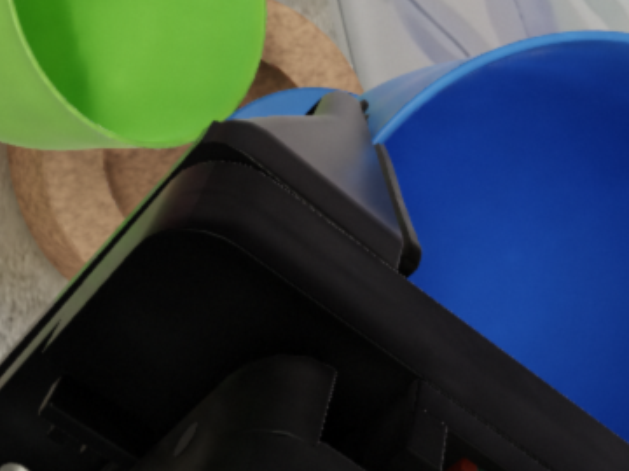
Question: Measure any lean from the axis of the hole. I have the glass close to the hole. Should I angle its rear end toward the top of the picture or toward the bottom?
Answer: Bottom

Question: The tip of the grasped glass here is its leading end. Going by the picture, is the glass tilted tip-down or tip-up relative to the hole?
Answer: tip-down

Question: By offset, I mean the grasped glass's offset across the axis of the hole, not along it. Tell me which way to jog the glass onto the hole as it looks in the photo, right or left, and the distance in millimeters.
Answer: Left, 15.6 millimeters

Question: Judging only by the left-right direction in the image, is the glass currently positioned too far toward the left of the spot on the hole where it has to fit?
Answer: No

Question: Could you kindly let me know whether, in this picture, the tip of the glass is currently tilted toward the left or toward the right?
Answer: The tip is tilted toward the left.

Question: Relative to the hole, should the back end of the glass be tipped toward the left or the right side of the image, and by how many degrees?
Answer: Toward the left side, 3 degrees

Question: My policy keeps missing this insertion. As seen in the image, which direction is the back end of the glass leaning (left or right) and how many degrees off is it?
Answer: Right, 3 degrees

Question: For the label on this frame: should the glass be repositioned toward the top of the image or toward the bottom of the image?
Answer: Top

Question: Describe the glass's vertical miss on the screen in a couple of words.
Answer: Too far down
